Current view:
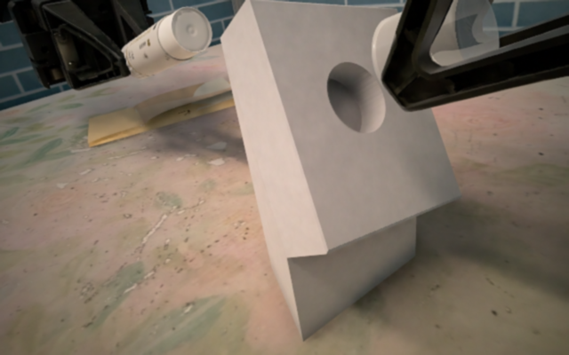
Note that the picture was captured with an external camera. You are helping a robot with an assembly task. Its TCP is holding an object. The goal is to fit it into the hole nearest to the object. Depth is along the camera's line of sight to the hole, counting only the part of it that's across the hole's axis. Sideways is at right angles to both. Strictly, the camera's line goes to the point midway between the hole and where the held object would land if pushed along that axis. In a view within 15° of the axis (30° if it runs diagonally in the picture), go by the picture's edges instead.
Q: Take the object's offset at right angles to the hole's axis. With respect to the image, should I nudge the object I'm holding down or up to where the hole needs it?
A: down
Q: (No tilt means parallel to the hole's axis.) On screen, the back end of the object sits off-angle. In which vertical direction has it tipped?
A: Down
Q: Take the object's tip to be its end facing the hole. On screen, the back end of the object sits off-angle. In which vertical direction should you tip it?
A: Up
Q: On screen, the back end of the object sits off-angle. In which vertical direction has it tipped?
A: Down
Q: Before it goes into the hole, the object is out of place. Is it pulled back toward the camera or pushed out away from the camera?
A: Pulled back
